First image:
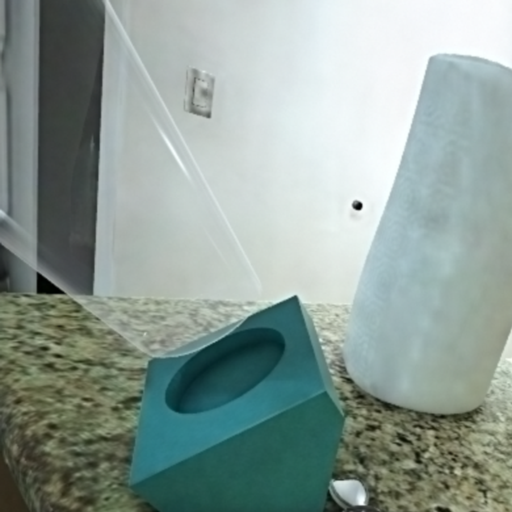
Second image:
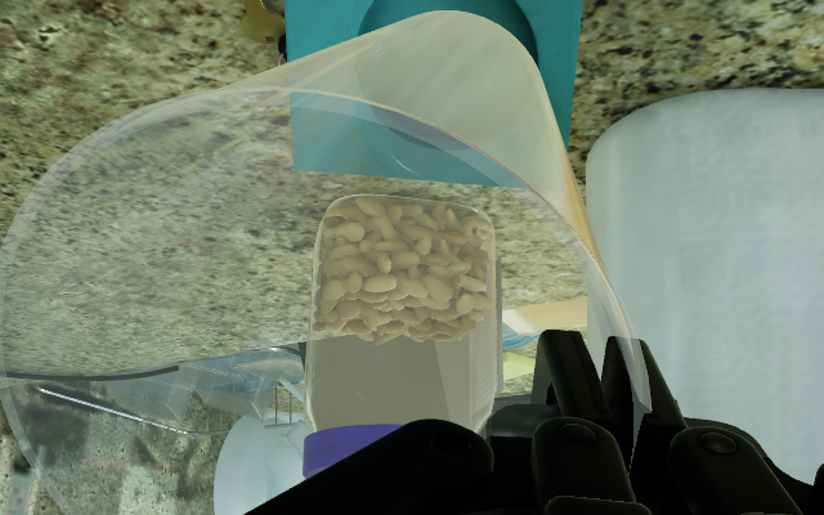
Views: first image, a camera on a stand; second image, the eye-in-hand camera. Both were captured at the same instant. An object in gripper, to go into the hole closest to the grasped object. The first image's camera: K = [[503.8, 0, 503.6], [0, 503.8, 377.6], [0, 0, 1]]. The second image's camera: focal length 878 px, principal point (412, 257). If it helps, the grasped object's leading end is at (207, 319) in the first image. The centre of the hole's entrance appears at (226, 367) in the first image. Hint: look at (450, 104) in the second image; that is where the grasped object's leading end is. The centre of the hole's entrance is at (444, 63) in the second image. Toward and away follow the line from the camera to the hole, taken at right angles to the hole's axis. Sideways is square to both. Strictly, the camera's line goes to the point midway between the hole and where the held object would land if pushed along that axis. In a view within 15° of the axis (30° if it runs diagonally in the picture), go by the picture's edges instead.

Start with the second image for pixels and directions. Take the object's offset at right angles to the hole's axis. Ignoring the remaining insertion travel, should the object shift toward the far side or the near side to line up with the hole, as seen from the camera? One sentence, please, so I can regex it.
It should shift toward the near side.

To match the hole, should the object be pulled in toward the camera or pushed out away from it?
Pulled in

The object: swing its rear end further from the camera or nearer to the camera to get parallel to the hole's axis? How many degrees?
1° further
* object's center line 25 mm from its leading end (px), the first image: (175, 281)
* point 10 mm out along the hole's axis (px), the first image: (215, 354)
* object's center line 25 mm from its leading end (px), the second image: (440, 126)
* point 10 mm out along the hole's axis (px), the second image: (441, 71)
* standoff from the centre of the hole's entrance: 27.4 mm
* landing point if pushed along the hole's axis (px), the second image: (460, 81)
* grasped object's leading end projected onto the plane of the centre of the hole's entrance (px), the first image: (236, 356)

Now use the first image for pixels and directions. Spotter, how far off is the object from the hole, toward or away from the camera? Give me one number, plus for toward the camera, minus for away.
-4.1 mm

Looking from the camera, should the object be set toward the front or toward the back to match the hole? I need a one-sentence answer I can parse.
It should be set toward the front.

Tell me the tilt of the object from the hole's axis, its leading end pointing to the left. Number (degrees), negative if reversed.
-1
